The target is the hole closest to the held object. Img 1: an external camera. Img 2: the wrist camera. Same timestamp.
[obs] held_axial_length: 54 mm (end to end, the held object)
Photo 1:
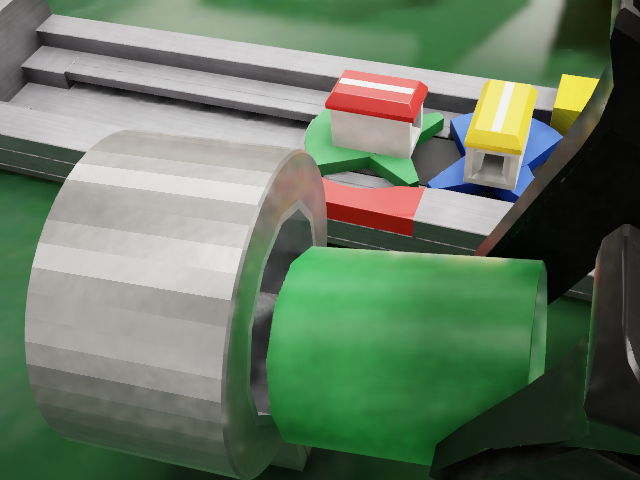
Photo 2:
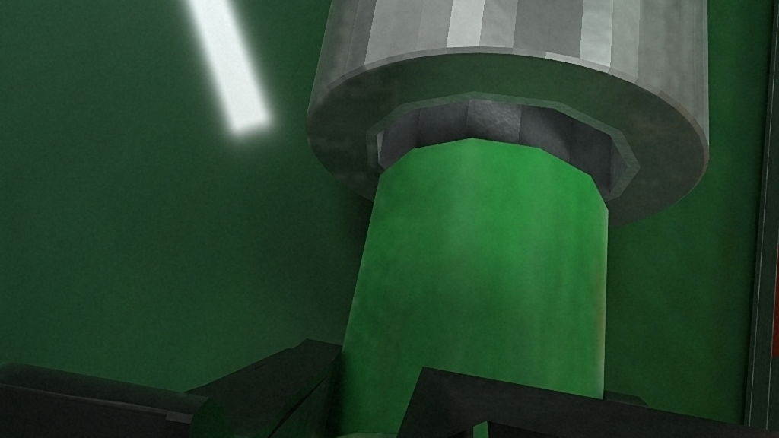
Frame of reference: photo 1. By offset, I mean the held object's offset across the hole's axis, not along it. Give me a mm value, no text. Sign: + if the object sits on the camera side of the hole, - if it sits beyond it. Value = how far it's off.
-10.2

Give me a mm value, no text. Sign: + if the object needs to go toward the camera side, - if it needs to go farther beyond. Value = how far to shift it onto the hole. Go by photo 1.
10.2

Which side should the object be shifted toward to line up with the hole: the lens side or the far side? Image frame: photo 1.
the lens side

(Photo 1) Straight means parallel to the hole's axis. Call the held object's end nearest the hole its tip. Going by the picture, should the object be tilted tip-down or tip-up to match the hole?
tip-up

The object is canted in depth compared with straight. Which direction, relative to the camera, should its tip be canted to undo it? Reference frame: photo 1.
Toward the camera

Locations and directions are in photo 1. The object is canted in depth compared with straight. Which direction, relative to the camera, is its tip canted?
Away from the camera

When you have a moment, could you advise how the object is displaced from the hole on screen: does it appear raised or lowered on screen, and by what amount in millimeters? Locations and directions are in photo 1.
Lowered, 6.4 mm
